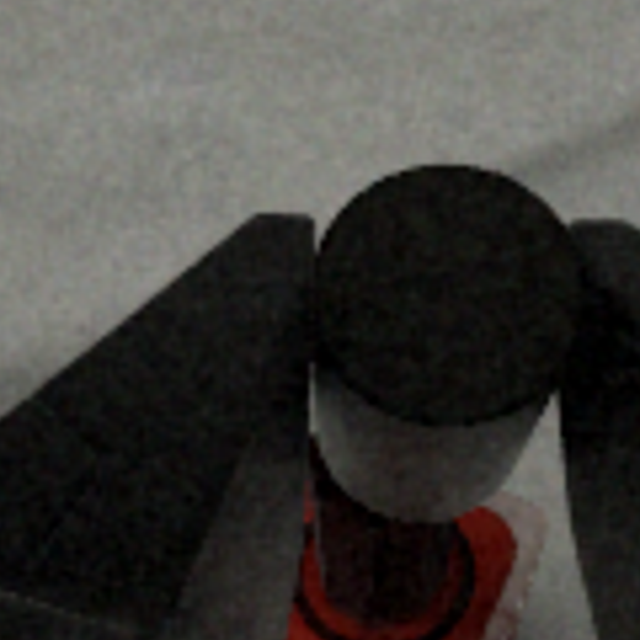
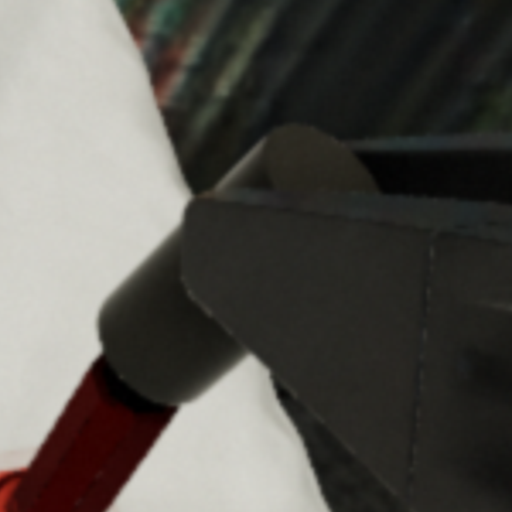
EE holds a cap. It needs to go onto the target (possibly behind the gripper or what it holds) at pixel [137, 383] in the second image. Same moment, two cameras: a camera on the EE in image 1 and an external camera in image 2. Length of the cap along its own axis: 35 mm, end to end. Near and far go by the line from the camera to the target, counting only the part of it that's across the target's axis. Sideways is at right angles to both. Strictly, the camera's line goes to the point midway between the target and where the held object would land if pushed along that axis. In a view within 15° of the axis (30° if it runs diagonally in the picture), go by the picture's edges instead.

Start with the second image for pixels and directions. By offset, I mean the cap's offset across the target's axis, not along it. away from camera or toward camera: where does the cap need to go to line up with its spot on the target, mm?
toward camera, 3 mm

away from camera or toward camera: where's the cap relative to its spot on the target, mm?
away from camera, 3 mm

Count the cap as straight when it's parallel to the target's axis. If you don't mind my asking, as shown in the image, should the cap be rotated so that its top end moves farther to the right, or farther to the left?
Its top end should move 10° farther to the left.

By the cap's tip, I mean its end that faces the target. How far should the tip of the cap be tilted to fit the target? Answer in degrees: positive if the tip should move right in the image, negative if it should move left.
+10°

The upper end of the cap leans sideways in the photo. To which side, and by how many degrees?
Right, 10°
